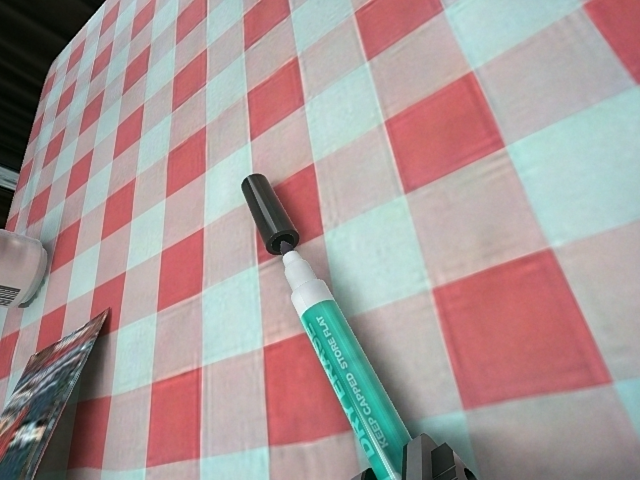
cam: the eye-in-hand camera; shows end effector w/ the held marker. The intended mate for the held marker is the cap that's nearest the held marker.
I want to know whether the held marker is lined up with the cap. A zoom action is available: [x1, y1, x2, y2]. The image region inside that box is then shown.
[230, 200, 340, 310]
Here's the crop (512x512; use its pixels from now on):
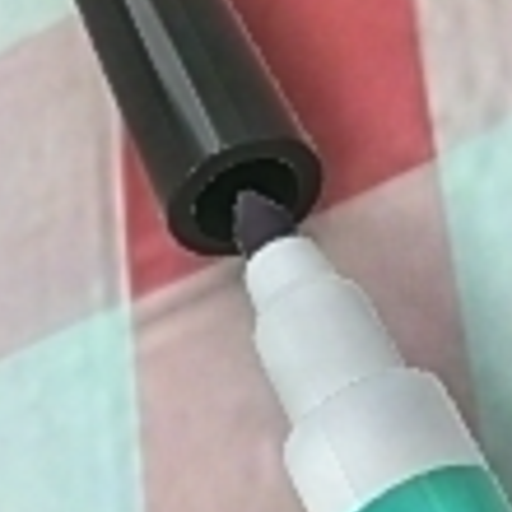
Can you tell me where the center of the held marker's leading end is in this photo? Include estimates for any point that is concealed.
(244, 193)
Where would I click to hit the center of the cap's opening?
(247, 200)
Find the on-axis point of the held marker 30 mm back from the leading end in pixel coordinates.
(381, 458)
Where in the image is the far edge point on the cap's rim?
(262, 232)
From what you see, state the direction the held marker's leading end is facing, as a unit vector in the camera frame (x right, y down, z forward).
[-0.43, -0.72, 0.54]
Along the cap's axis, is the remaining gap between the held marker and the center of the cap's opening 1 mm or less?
No
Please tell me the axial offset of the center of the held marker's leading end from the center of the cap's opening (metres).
0.0072 m
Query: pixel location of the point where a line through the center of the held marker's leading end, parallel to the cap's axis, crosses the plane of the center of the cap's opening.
(218, 140)
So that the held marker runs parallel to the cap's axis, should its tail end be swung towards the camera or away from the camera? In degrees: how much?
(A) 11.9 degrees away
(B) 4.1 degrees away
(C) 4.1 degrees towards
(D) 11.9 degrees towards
C
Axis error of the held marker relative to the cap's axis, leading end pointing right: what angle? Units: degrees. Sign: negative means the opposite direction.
-1.1
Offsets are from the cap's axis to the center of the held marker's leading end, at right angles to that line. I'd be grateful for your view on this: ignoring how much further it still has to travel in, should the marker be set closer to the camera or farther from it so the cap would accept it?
farther
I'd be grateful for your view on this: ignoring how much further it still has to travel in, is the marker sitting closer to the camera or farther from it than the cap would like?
closer
